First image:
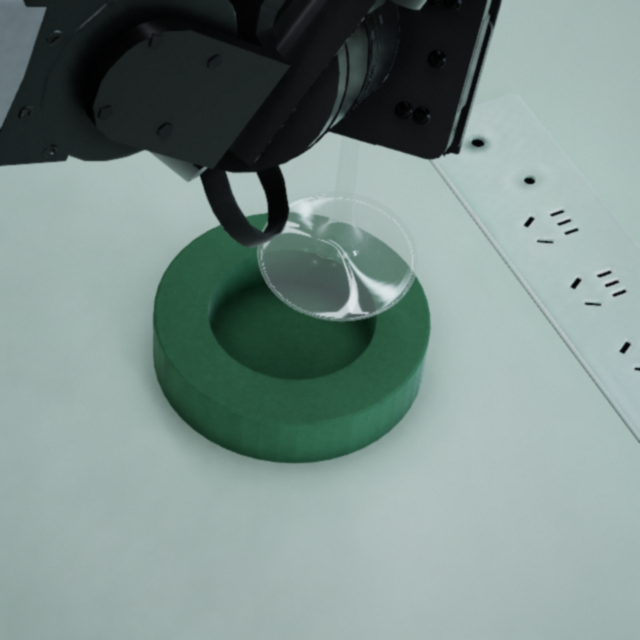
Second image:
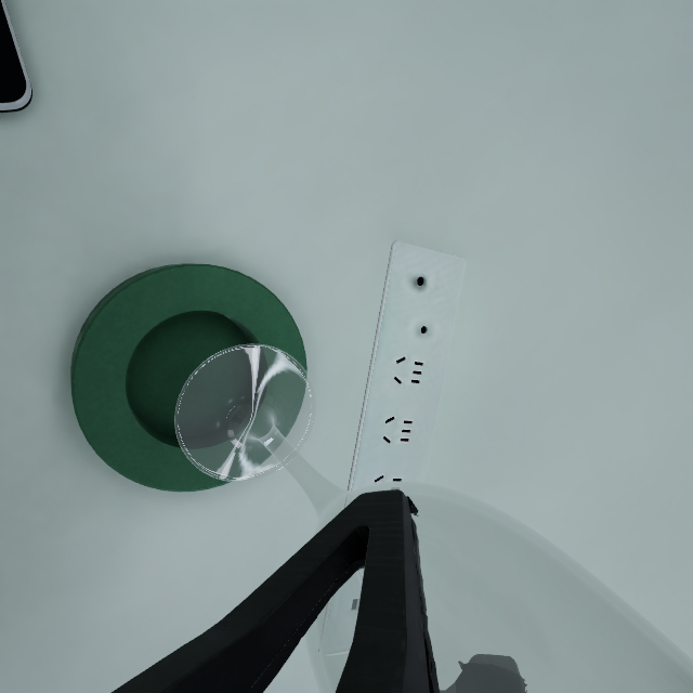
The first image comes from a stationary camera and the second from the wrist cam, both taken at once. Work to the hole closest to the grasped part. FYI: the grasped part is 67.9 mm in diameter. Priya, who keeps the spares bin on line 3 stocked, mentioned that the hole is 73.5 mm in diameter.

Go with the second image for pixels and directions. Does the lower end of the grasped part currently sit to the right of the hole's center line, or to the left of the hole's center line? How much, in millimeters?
Right, 13.6 mm
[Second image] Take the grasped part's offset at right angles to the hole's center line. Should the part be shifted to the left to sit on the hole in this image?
Yes
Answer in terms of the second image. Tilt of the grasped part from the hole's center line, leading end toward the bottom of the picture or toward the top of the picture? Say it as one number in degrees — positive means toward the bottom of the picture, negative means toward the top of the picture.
-3
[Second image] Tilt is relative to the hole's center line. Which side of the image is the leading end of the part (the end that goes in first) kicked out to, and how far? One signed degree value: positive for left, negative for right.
-2°
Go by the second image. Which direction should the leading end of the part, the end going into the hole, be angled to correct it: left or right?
left
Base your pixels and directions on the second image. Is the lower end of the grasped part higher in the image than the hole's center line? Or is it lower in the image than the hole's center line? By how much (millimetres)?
Lower, 10.0 mm
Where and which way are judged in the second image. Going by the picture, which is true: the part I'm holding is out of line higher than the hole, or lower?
lower
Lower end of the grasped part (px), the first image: [337, 257]
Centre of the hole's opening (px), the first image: [292, 313]
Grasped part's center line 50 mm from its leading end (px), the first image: [346, 181]
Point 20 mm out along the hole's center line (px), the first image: [295, 283]
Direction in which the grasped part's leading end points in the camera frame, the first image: [-0.07, 0.59, 0.80]
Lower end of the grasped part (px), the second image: [248, 413]
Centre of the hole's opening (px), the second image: [201, 380]
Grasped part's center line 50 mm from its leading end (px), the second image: [281, 450]
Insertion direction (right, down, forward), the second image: [-0.46, -0.14, 0.88]
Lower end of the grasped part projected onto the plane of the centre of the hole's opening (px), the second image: [227, 396]
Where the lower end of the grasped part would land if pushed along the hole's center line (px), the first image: [331, 313]
